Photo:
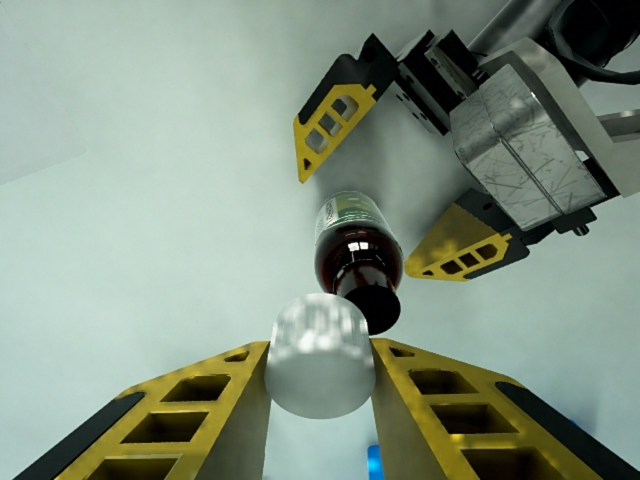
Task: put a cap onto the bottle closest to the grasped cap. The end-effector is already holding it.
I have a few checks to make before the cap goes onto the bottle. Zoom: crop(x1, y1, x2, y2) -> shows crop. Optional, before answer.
crop(180, 200, 450, 470)
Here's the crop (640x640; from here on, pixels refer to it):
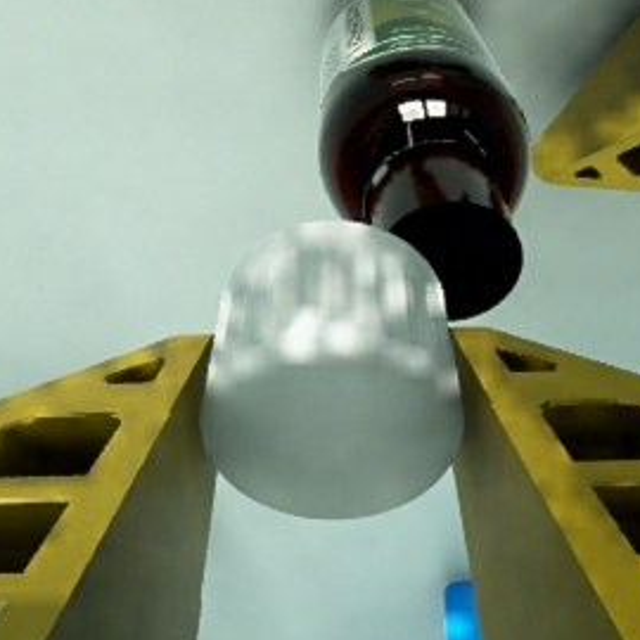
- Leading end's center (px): (332, 311)
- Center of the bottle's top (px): (449, 263)
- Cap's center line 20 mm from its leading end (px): (331, 440)
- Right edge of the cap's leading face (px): (443, 300)
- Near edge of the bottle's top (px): (443, 200)
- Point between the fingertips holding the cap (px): (332, 364)
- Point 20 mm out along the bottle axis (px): (469, 347)
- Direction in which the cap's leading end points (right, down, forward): [0.01, -0.42, 0.91]
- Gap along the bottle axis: 2.54 cm
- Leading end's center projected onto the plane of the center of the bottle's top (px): (333, 209)
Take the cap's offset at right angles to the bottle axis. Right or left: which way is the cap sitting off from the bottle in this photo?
left
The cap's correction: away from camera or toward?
Away from the camera.
